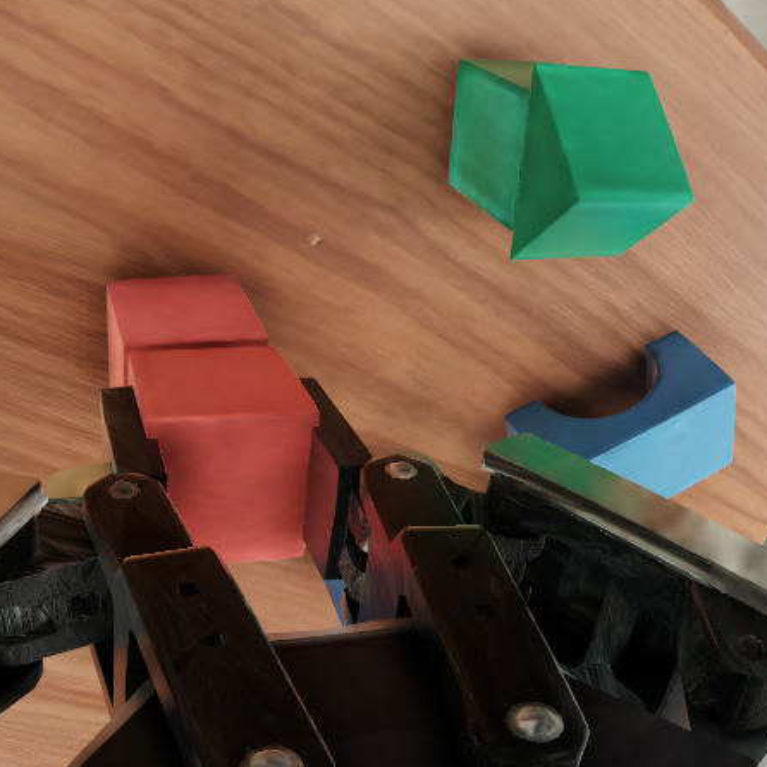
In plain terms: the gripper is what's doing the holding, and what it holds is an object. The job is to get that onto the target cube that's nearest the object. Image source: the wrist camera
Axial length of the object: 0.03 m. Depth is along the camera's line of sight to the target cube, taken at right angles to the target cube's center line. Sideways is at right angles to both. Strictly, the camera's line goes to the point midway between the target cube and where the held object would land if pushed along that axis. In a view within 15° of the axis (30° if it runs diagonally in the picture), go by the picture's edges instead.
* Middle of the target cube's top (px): [195, 406]
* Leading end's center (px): [200, 415]
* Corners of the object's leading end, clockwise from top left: [127, 350], [275, 344], [266, 475], [127, 483]
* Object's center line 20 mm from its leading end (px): [220, 463]
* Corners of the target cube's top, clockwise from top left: [123, 345], [270, 335], [259, 460], [124, 472]
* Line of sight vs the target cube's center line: 35°
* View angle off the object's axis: 27°
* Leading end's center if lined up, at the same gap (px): [198, 414]
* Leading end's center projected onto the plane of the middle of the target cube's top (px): [197, 407]

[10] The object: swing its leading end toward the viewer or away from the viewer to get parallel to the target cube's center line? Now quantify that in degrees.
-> 8° toward

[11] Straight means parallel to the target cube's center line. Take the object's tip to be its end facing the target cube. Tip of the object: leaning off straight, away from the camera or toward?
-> Away

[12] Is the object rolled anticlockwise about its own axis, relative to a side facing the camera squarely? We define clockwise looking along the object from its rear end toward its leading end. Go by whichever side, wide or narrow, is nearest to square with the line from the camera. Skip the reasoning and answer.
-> No

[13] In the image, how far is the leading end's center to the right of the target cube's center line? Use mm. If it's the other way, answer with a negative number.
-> 0.3
